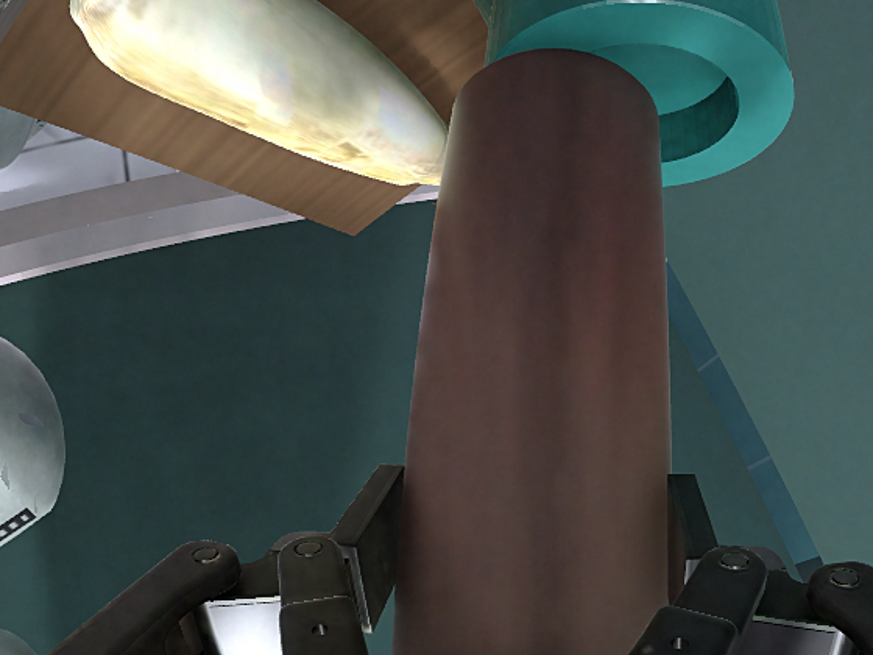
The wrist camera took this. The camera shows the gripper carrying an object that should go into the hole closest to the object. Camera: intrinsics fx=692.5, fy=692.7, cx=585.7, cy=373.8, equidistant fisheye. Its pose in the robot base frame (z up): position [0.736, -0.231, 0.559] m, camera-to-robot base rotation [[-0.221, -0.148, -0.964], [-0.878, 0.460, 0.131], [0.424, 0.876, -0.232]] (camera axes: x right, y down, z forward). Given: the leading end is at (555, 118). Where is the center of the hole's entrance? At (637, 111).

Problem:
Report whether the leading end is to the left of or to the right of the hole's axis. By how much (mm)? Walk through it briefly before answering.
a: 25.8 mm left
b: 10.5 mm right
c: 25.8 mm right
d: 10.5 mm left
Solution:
Leading end at (555, 118), hole at (637, 111)
Gap along the axis ≈ 4.9 mm
Pushed straight in, it lands at (556, 106)
Its miss has a component of 81.9 px left
Scale that way ≈ 3.17 px/mm
Offset = 81.9 / 3.17 = 25.8 mm
Answer: a

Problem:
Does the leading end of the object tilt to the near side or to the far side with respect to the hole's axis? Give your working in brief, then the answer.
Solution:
If it were straight, the object would be seen about 53° from end-on
It's seen about 48° from end-on
Its rear end leans 53 - 48 = 5° to the near side, so its leading end points to the far side
Answer: Far side

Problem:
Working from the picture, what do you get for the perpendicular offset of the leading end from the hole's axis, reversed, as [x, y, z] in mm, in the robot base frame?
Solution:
[-7.6, -22.1, 11.3]

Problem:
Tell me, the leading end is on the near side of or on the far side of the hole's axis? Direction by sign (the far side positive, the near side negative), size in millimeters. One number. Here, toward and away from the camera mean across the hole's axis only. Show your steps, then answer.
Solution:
Leading end at (555, 118), hole at (637, 111)
Gap along the axis ≈ 4.9 mm
Pushed straight in, it lands at (556, 106)
Its miss has a component of 4.3 px to the near side
Scale that way ≈ 1.88 px/mm
Offset = 4.3 / 1.88 = 2.3 mm
Answer: -2.3

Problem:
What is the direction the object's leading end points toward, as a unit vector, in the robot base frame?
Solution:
[-0.22, -0.40, -0.89]

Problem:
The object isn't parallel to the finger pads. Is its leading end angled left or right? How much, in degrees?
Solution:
0 degrees
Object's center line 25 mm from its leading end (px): (552, 180)
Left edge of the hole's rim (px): (535, 110)
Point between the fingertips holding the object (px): (537, 499)
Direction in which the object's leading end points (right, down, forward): [0.02, -0.93, 0.36]
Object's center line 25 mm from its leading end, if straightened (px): (552, 185)
